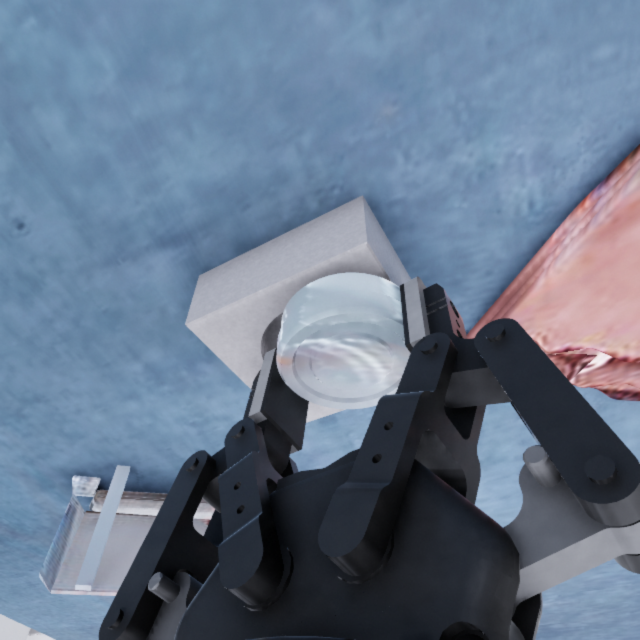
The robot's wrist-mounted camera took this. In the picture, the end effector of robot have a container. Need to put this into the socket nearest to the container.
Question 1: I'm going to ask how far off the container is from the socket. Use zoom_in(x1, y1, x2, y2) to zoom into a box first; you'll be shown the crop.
zoom_in(220, 150, 580, 510)
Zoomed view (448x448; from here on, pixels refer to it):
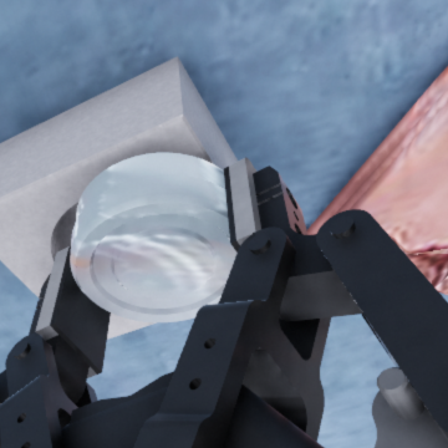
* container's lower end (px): [160, 214]
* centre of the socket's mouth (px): [132, 250]
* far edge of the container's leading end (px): [159, 269]
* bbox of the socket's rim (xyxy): [50, 187, 215, 302]
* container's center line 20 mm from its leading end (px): [163, 263]
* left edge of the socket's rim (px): [50, 251]
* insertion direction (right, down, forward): [0.01, -0.68, 0.73]
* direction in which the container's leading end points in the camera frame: [-0.02, -0.69, 0.73]
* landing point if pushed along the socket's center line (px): [159, 209]
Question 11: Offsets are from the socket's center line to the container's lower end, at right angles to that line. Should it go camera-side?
No.
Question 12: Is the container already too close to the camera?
Yes
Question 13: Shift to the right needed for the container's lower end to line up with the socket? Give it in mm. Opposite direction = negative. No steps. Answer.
-8.8
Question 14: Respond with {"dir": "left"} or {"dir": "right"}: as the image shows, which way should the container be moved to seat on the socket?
{"dir": "left"}
